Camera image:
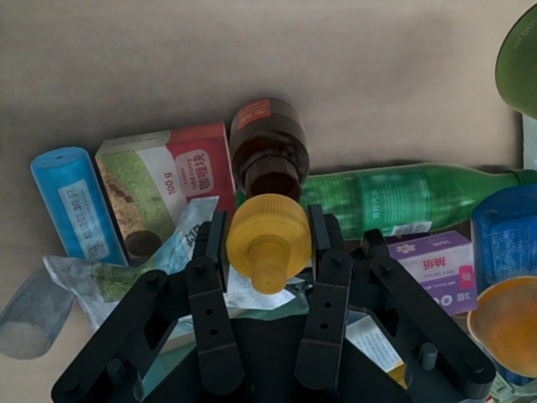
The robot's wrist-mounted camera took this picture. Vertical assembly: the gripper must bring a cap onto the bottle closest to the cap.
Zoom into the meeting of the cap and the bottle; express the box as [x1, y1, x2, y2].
[150, 90, 370, 310]
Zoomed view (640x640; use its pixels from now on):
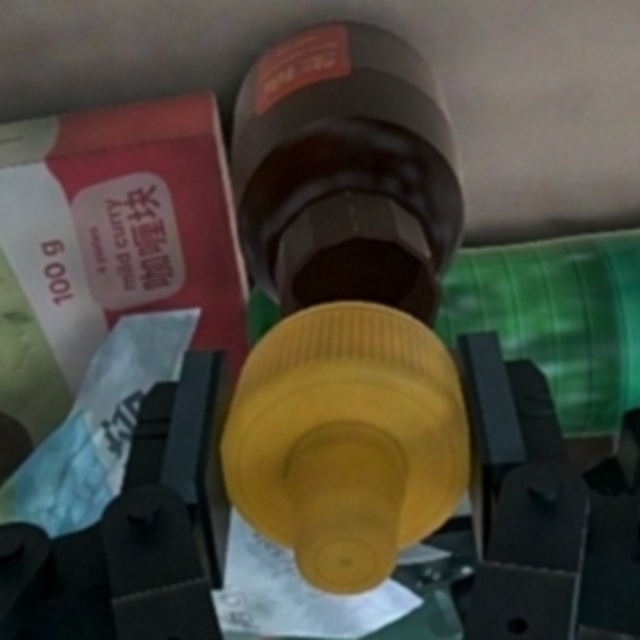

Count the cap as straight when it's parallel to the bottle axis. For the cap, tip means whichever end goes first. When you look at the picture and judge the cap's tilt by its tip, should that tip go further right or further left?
The tip should go further left.

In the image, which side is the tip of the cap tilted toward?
Right

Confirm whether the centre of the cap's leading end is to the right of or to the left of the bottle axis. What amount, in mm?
left, 5.6 mm

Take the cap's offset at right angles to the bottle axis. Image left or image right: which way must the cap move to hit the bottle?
Image right

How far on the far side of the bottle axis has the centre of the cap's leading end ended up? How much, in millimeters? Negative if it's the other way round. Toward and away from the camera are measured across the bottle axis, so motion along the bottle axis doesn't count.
-12.5

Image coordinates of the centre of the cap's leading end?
(349, 392)

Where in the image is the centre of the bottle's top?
(361, 303)

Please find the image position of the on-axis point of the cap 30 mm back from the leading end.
(352, 504)

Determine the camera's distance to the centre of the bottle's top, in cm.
26.2 cm

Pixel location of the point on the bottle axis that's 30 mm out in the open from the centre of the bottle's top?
(378, 381)

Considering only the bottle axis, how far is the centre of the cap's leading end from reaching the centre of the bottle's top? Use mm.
49.6 mm

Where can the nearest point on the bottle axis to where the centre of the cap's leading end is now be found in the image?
(390, 442)

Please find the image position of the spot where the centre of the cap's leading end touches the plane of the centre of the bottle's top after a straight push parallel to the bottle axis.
(326, 258)

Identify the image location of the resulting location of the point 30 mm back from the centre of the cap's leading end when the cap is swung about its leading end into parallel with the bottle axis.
(367, 502)
